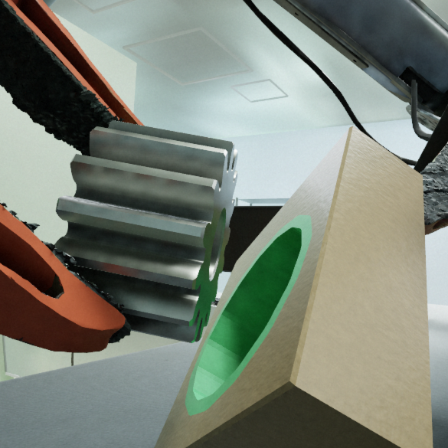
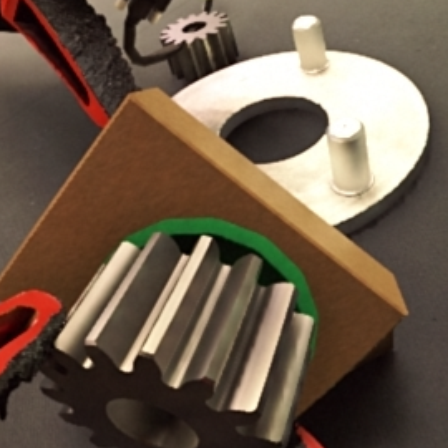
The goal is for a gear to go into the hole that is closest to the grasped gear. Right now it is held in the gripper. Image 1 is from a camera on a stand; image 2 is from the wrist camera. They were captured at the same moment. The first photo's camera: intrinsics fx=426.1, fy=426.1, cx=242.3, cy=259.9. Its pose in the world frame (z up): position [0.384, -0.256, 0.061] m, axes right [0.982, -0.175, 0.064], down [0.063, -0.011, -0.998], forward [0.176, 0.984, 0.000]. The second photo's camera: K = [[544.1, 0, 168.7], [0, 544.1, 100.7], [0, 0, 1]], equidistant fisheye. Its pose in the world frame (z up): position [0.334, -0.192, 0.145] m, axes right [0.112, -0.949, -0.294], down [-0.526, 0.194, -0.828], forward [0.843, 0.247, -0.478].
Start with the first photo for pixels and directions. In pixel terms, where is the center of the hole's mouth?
[244, 308]

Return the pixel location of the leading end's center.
[217, 244]

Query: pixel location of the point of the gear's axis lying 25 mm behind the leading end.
[104, 222]

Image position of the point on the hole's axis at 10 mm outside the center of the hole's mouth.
[207, 286]

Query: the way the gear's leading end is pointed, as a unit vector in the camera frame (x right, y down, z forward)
[0.98, 0.19, -0.06]

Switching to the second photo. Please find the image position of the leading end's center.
[203, 316]

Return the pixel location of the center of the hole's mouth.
[199, 327]

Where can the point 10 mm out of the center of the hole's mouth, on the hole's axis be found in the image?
[190, 349]

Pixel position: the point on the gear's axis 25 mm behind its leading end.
[151, 426]

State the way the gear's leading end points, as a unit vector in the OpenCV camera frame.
[0.37, -0.45, 0.82]

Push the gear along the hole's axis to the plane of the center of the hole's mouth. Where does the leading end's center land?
[214, 289]

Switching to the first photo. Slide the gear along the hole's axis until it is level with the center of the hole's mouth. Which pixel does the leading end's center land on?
[269, 276]

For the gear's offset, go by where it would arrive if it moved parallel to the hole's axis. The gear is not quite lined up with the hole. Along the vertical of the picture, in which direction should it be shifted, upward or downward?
Downward

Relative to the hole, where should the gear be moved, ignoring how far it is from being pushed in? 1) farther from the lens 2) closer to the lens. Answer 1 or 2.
1

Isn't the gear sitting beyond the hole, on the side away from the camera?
No

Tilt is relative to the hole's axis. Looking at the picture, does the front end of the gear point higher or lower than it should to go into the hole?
higher

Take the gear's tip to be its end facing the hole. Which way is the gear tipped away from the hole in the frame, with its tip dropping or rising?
rising

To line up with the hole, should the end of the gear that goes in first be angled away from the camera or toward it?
away

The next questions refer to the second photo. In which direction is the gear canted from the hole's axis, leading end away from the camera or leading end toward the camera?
Toward

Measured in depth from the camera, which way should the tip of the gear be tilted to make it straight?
Away from the camera
